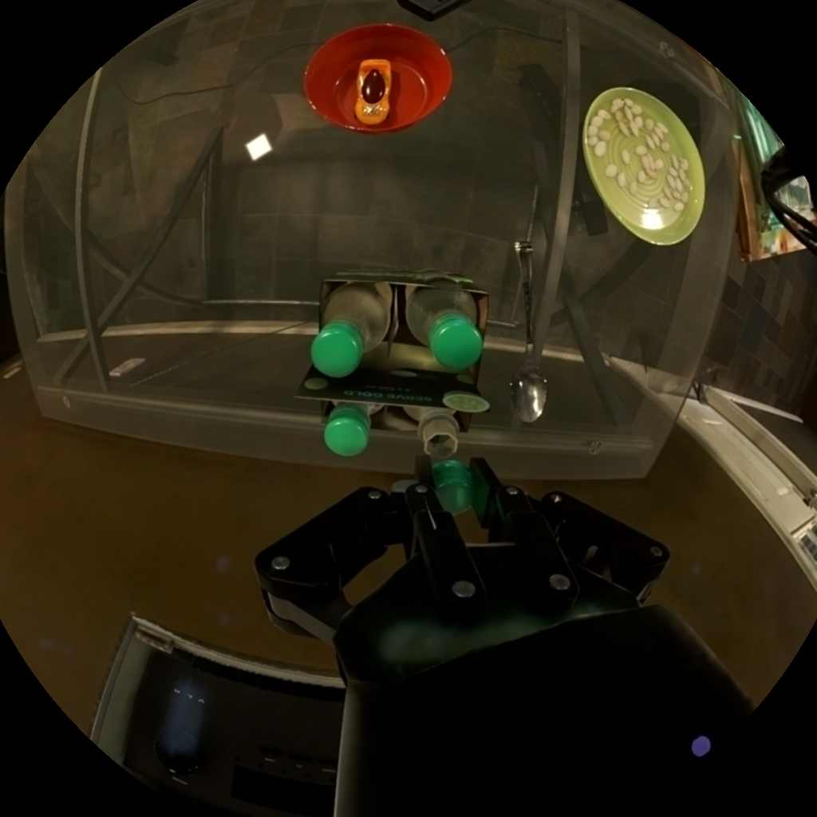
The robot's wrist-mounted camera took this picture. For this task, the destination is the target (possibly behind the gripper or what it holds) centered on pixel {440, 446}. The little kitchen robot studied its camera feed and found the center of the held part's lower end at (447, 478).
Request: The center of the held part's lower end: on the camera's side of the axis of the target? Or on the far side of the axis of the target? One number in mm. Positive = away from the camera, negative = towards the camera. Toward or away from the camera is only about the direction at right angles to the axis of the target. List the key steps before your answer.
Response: Leading end at (447, 478), target at (440, 446)
Gap along the axis ≈ 20.9 mm
Pushed straight on, it lands at (443, 454)
Its miss has a component of 8.1 px away from the camera
Scale that way ≈ 1.33 px/mm
Offset = 8.1 / 1.33 = 6.1 mm
Final answer: 6.1
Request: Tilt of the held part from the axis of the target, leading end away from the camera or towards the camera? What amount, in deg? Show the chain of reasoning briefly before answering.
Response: If it were straight, the held part would be seen about 44° from end-on
It's seen about 42° from end-on
Its back end leans 44 - 42 = 2° towards the camera, so its leading end points away from the camera
Final answer: 2° away
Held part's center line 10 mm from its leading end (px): (449, 490)
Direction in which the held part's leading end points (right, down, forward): [-0.01, -0.48, 0.88]
